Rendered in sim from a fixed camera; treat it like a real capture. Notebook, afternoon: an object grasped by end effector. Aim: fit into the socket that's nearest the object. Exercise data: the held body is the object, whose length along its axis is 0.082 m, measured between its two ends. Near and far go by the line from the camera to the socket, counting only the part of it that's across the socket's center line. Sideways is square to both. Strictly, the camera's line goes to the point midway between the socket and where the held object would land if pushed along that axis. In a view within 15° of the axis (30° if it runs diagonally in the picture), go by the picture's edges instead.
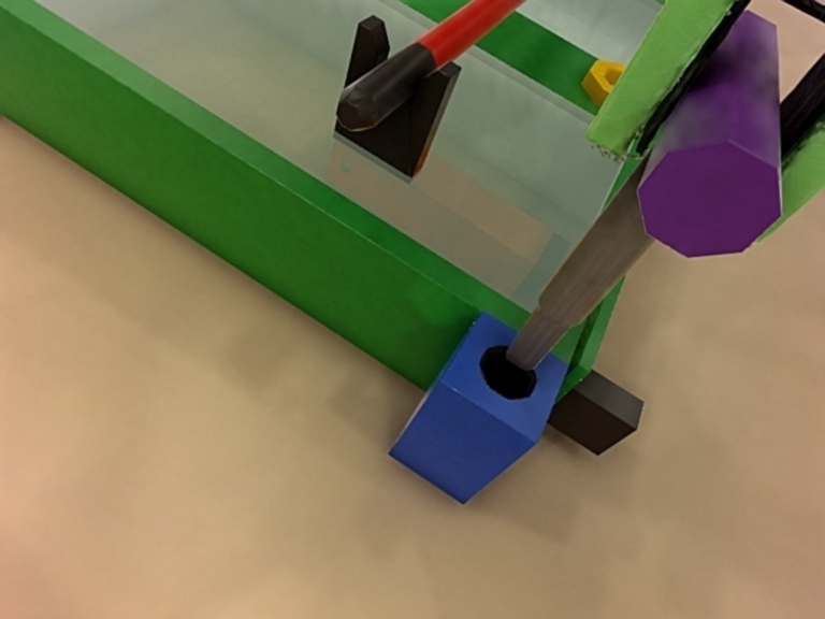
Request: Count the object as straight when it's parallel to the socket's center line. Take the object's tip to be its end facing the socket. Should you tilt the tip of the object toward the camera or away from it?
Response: away
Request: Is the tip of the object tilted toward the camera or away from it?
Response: toward
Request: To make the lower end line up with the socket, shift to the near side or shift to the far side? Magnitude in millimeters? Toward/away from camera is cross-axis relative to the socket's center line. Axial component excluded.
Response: 4 mm to the near side
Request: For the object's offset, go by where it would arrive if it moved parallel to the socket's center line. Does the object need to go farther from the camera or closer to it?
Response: Closer to the camera, by 4 mm.
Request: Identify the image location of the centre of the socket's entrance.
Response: (508, 371)
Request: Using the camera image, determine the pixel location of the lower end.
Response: (519, 357)
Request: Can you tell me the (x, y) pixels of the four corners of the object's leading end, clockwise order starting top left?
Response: (511, 342), (534, 356), (526, 374), (503, 359)
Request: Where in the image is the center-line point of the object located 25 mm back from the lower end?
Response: (568, 297)
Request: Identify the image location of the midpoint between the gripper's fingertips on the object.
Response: (685, 158)
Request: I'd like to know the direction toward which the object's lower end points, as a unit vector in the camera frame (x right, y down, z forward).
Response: [-0.31, 0.61, 0.73]
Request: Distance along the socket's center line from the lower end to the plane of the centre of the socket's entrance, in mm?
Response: 2 mm
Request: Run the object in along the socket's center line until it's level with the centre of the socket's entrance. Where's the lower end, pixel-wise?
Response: (516, 361)
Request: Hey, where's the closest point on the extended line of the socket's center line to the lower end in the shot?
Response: (511, 368)
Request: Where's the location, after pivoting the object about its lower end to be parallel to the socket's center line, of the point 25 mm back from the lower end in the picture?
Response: (567, 301)
